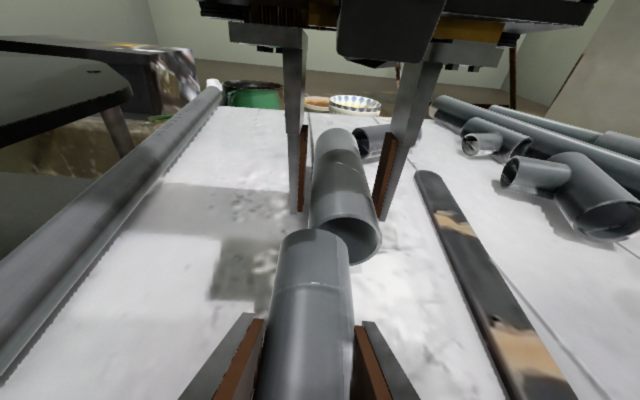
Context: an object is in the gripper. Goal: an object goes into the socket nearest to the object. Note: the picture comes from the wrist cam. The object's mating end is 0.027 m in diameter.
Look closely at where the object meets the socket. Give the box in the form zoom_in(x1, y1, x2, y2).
zoom_in(130, 60, 470, 400)
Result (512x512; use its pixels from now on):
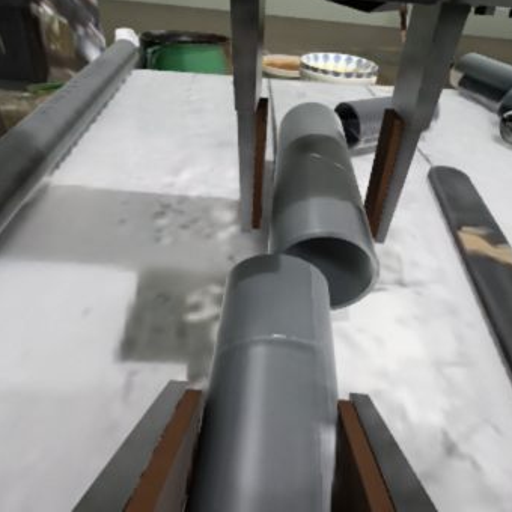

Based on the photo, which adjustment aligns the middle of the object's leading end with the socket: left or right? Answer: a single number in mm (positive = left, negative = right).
-12.6

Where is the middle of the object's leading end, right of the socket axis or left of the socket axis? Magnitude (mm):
left, 12.6 mm

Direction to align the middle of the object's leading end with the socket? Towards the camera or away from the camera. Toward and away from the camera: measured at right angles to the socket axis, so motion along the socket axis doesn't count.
away

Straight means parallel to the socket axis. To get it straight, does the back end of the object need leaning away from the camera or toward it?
Toward the camera

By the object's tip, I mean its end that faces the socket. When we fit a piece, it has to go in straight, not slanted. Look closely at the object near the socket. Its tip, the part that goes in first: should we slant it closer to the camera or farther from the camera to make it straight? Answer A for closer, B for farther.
B

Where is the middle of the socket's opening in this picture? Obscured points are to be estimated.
(322, 273)

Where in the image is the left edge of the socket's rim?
(271, 274)

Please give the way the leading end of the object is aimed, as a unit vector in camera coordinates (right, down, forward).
[0.04, -0.64, 0.77]

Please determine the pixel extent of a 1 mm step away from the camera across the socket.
2.4

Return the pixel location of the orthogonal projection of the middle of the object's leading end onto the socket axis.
(324, 301)

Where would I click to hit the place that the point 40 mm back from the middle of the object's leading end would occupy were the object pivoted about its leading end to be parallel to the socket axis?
(267, 466)

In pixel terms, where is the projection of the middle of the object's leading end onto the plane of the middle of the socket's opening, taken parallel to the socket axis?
(278, 262)

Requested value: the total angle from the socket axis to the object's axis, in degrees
3°

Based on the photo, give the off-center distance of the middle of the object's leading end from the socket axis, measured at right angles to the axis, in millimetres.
13.5 mm
